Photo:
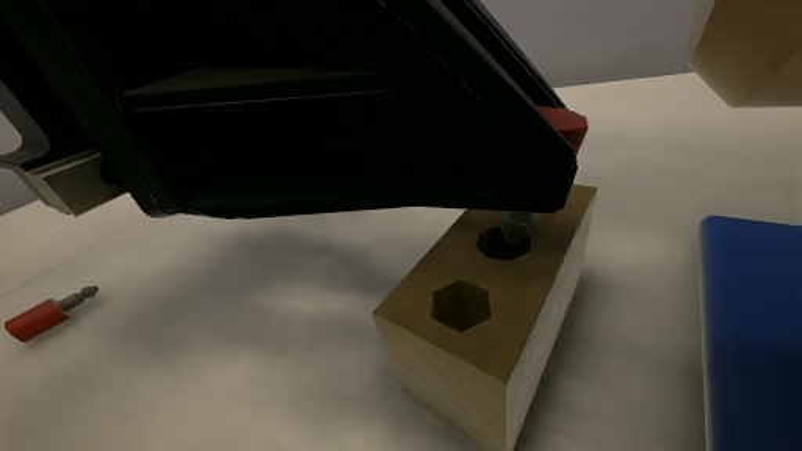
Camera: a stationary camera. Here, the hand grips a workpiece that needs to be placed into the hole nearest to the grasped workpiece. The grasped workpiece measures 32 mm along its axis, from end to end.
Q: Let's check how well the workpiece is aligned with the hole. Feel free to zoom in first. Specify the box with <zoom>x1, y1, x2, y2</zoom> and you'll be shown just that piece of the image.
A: <zoom>420, 50, 670, 300</zoom>
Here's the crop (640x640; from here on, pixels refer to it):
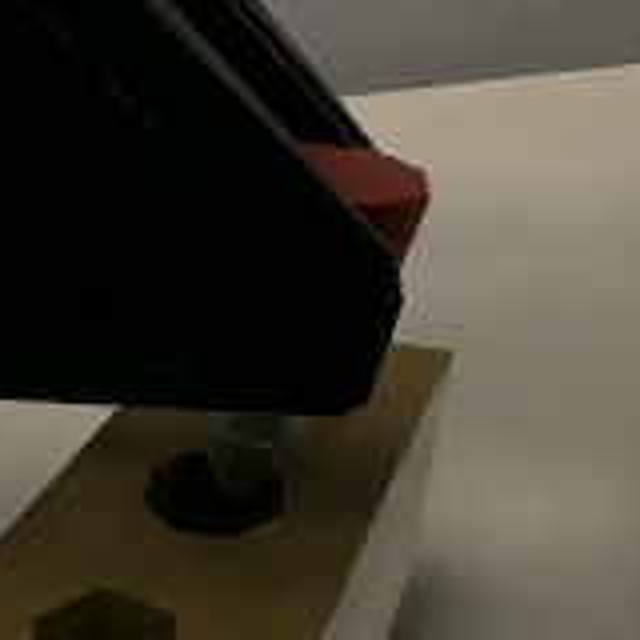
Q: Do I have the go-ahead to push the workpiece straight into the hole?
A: No. Swing the workpiece's top 13 degrees left, pivoting on its bottom. Shift the workpiece 1.8 mm left. Then push it straight in.
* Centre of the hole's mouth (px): (212, 491)
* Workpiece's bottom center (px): (231, 488)
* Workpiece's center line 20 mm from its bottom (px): (292, 308)
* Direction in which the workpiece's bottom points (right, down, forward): [-0.02, 0.77, 0.64]
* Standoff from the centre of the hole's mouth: 0.8 mm
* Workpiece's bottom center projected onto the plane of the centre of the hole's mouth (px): (231, 494)
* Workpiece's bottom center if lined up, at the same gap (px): (212, 484)
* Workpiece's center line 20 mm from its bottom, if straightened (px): (231, 303)
